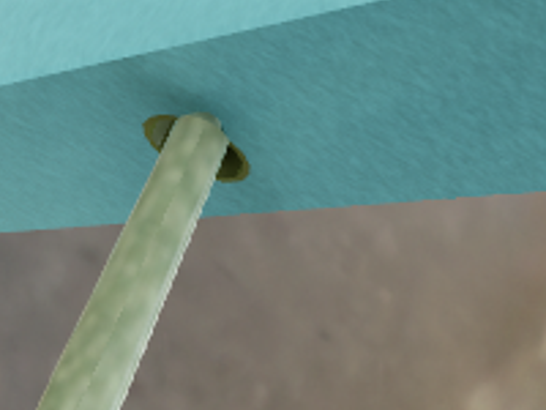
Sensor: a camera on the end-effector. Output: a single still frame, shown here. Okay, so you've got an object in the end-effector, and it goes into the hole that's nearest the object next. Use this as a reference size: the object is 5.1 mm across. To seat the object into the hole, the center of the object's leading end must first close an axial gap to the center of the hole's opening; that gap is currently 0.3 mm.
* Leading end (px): [208, 119]
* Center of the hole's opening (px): [196, 149]
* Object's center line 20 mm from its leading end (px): [93, 376]
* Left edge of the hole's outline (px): [149, 127]
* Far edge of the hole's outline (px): [187, 168]
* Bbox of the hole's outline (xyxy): [149, 119, 242, 178]
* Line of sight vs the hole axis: 67°
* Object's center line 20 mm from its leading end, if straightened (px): [93, 375]
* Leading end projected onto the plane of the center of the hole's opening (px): [209, 116]
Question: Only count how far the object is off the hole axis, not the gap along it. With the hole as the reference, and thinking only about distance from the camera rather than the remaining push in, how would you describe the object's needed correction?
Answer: Further from the camera
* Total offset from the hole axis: 0.60 cm
